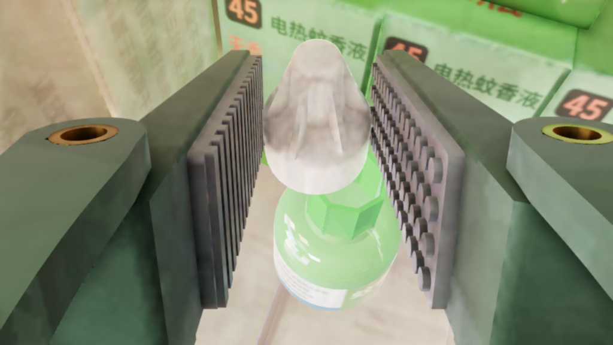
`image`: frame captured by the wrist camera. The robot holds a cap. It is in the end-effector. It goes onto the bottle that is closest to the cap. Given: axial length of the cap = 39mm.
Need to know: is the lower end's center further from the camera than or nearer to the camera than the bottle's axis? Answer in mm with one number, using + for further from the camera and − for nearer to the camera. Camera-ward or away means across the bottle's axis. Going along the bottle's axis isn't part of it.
4
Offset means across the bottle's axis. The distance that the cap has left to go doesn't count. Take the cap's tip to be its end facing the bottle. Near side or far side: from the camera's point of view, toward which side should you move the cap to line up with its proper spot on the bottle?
Near side
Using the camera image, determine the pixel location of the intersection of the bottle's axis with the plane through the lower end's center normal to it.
[352, 167]
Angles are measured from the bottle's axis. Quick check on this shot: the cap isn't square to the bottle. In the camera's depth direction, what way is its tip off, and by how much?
Away from the camera, 9°
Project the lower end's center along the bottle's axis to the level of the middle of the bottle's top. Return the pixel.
[315, 158]
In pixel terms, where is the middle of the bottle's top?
[349, 178]
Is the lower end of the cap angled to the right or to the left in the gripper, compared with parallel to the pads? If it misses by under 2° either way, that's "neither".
neither
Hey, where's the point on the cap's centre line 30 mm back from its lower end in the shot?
[316, 83]
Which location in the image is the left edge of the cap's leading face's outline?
[266, 139]
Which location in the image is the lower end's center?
[316, 147]
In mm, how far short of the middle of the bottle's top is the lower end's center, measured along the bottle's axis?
5 mm
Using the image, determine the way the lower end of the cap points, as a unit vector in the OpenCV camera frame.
[0.01, 0.40, 0.92]
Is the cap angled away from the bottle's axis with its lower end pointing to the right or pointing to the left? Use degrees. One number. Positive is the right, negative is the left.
2
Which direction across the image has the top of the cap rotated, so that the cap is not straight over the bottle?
Left
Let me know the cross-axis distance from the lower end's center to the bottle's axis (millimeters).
11 mm
